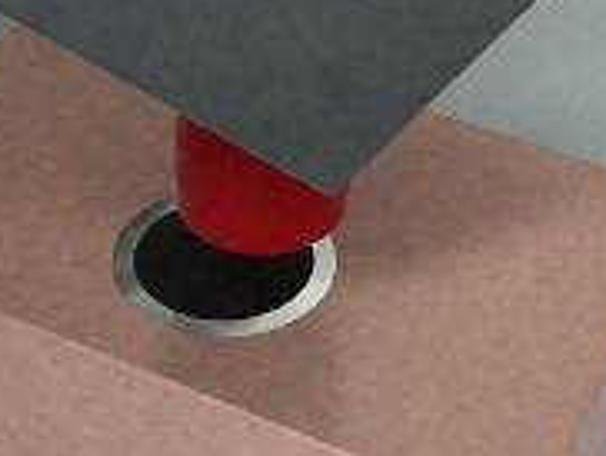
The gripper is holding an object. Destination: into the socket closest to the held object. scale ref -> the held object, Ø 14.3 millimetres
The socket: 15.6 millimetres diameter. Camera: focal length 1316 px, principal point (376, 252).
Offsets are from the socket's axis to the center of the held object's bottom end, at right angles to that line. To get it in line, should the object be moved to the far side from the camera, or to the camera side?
To the far side from the camera, 1.6 mm.

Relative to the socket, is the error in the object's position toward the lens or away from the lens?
Toward the lens

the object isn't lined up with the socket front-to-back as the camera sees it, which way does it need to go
back, away from the camera

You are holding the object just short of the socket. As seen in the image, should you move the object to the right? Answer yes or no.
No
